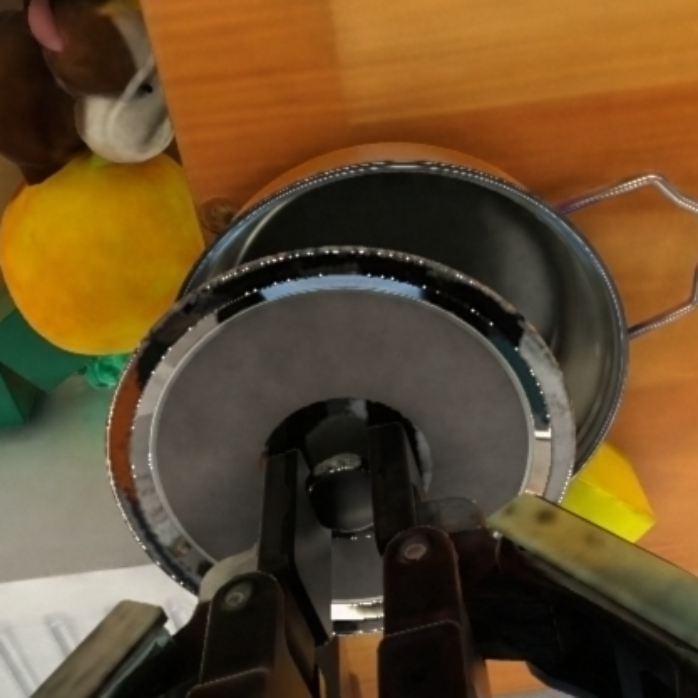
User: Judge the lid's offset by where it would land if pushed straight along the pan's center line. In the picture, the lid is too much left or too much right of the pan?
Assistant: Too much left
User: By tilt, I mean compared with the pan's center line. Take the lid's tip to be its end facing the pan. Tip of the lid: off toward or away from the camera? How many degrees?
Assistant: Away, 4°
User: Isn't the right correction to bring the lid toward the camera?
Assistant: Yes
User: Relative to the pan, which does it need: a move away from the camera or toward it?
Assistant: toward
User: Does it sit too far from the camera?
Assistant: Yes.
